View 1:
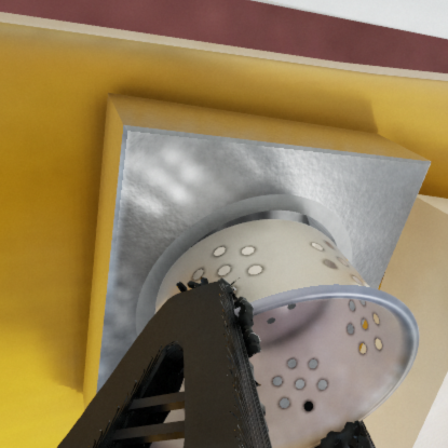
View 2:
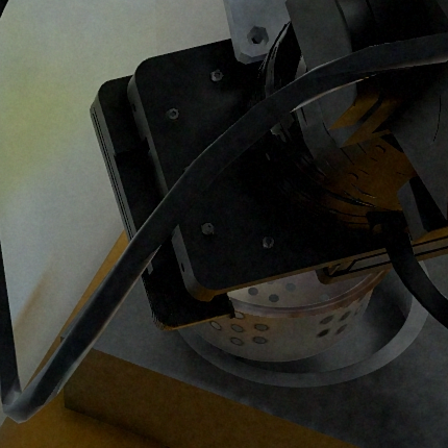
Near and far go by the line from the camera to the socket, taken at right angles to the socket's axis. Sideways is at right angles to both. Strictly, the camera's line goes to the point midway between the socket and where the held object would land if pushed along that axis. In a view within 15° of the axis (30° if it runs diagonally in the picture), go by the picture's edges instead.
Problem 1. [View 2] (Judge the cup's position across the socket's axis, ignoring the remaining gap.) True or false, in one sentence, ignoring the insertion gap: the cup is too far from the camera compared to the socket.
False, it is not too far from the camera.
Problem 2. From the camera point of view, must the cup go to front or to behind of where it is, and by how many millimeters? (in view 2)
To behind, 1.2 mm
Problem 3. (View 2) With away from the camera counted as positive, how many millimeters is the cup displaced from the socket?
-1.2 mm
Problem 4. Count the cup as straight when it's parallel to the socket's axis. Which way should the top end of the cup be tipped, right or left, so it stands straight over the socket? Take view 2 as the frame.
It should be tipped left.
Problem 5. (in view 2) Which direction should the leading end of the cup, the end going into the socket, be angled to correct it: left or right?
right
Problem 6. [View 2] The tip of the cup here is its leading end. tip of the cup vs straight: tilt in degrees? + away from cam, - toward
+10°
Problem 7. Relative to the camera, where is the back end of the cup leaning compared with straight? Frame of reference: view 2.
Toward the camera
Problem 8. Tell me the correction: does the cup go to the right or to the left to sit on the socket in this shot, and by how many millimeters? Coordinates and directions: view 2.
To the right, 8.6 millimeters
